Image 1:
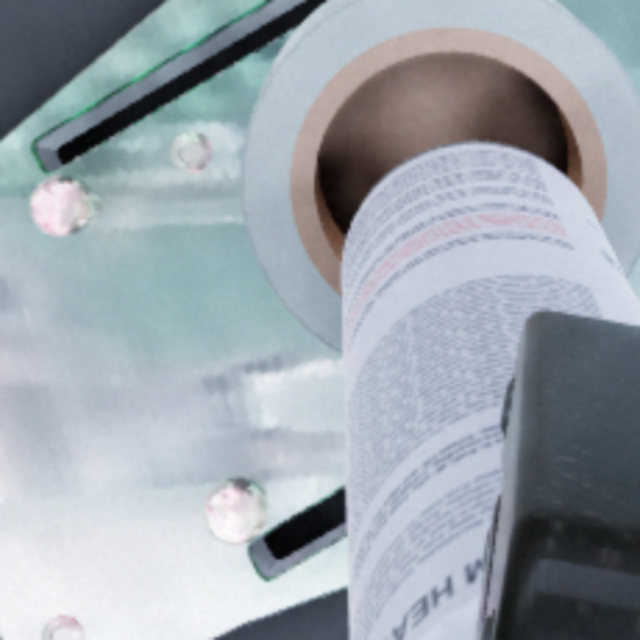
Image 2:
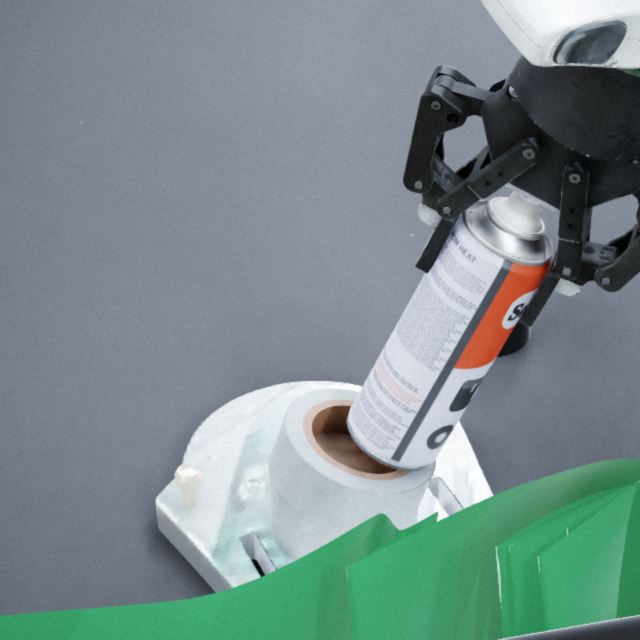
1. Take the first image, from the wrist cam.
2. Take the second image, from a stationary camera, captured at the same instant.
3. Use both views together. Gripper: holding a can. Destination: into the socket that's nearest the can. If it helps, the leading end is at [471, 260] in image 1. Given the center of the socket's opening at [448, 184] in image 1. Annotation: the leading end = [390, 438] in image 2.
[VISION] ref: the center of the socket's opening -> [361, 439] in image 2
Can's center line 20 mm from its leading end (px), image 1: [482, 303]
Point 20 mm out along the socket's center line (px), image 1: [455, 211]
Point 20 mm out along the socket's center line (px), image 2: [372, 410]
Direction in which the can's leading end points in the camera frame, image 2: [-0.40, 0.76, 0.52]
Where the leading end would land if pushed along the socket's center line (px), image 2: [388, 443]
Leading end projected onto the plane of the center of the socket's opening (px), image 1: [470, 255]
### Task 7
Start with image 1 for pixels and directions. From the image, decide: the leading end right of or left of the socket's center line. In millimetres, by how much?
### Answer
0.6 mm right
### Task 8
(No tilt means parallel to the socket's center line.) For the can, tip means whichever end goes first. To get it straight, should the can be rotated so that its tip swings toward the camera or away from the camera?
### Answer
Away from the camera
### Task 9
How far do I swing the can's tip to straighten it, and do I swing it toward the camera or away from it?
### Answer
6°, away from the camera
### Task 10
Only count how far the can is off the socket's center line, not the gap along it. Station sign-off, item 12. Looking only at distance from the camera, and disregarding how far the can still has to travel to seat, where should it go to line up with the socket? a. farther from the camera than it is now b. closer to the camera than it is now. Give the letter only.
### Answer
b
